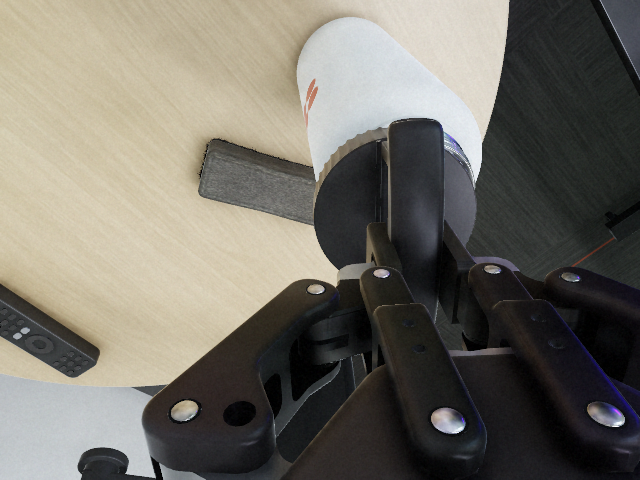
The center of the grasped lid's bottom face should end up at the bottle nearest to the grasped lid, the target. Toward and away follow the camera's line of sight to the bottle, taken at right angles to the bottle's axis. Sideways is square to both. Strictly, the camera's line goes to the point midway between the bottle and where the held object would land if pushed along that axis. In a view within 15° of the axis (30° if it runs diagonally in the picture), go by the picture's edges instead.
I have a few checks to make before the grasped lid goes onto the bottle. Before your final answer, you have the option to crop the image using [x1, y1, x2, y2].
[240, 50, 550, 360]
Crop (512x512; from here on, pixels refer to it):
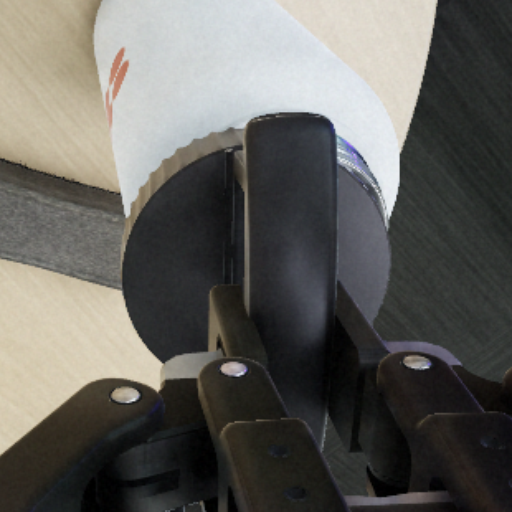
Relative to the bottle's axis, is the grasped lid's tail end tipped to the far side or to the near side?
near side
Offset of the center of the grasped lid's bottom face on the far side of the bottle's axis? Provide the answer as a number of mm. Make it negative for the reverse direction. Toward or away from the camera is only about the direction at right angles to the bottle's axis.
-10.5
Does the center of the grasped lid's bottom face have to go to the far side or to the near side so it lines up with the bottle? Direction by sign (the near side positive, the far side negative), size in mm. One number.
-10.5
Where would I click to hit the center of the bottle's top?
(291, 245)
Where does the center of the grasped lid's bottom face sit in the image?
(244, 248)
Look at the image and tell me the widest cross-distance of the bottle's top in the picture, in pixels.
204 px
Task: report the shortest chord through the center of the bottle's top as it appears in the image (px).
165 px
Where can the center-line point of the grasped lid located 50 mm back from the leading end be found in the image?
(277, 328)
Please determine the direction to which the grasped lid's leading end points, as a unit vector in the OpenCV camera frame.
[-0.01, -0.42, 0.91]
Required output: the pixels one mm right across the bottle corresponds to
3.5
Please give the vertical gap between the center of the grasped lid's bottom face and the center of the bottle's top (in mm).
6.8 mm
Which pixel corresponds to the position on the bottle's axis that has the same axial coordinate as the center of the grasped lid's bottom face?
(298, 257)
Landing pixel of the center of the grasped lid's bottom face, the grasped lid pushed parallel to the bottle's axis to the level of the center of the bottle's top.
(239, 237)
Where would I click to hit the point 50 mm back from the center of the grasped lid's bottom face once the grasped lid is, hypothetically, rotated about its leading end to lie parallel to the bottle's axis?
(292, 358)
